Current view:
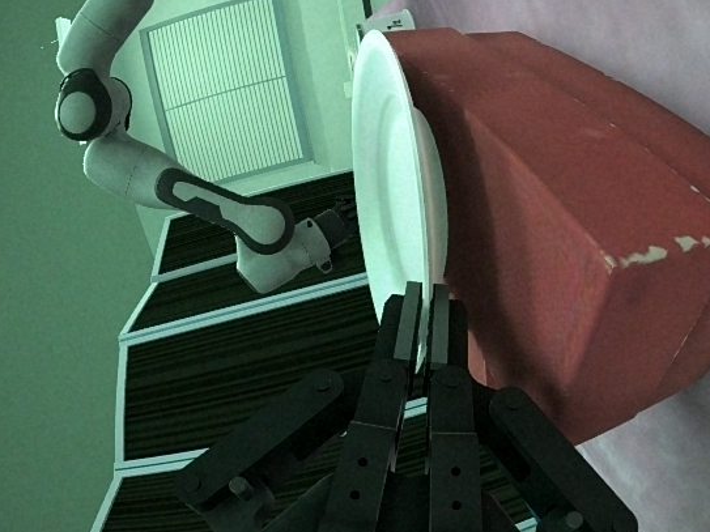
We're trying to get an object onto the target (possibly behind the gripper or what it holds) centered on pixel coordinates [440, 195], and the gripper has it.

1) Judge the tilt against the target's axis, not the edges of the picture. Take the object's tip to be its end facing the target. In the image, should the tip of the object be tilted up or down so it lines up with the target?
up
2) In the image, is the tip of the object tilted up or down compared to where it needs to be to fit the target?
down
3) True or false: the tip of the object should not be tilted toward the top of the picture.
False
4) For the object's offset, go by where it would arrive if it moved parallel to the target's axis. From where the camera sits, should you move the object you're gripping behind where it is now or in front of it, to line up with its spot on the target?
In front
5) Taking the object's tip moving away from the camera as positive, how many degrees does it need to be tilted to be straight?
-3°
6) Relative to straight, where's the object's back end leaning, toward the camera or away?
It's leaning toward the camera.
